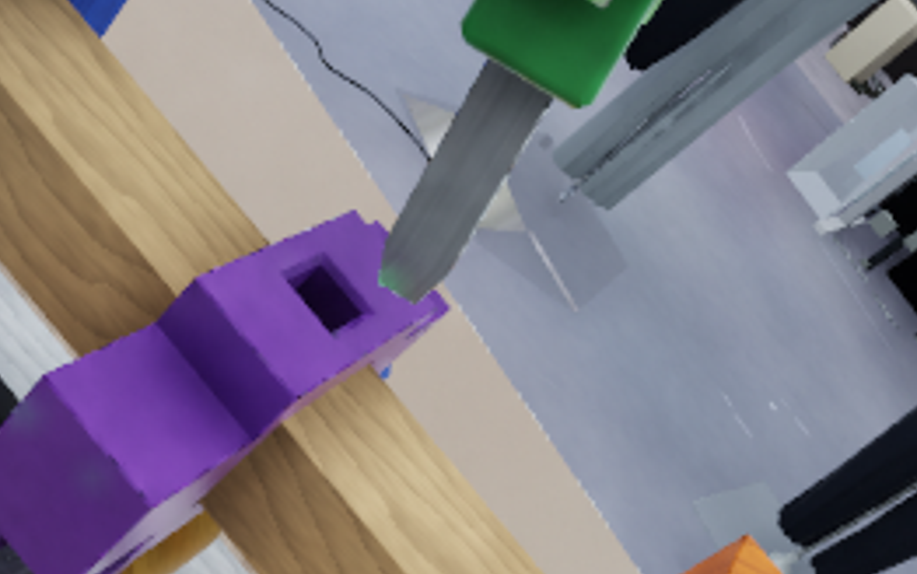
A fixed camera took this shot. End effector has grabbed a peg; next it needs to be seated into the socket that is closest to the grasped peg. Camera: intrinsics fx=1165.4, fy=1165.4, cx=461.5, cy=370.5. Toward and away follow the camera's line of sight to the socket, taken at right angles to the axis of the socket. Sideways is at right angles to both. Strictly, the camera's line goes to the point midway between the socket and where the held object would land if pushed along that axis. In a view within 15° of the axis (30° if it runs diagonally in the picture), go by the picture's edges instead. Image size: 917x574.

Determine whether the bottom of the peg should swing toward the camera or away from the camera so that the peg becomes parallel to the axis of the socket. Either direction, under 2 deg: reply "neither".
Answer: Away
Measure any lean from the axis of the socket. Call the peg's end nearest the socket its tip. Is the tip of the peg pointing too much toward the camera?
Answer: Yes
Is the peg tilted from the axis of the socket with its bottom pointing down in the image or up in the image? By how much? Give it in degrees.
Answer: Down, 15 deg
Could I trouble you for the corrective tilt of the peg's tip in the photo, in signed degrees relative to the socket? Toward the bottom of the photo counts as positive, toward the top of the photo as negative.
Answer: -15°
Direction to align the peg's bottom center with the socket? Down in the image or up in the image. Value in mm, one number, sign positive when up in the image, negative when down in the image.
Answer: 5.6
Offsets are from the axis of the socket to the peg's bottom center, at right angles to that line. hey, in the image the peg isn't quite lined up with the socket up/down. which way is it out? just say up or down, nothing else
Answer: down
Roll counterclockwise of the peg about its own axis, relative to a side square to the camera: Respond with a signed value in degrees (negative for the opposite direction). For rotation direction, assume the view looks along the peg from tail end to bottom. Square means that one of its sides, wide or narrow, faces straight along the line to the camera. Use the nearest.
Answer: -3
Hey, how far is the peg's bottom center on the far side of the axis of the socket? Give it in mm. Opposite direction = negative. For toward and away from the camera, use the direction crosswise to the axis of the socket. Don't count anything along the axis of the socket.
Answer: -6.1
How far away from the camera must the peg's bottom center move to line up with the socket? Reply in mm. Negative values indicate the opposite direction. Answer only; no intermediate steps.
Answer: 6.1
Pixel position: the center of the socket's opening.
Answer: (329, 294)
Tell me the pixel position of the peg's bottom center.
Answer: (400, 289)
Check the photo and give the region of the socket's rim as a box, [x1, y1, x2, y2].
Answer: [284, 256, 371, 333]
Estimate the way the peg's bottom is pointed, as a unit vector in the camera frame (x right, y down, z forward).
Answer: [-0.50, 0.81, 0.31]
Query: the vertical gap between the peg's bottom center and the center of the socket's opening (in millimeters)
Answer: 11.7 mm
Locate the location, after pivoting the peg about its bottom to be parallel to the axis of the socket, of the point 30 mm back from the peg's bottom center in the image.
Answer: (580, 116)
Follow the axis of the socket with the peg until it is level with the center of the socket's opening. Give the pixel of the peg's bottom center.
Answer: (341, 346)
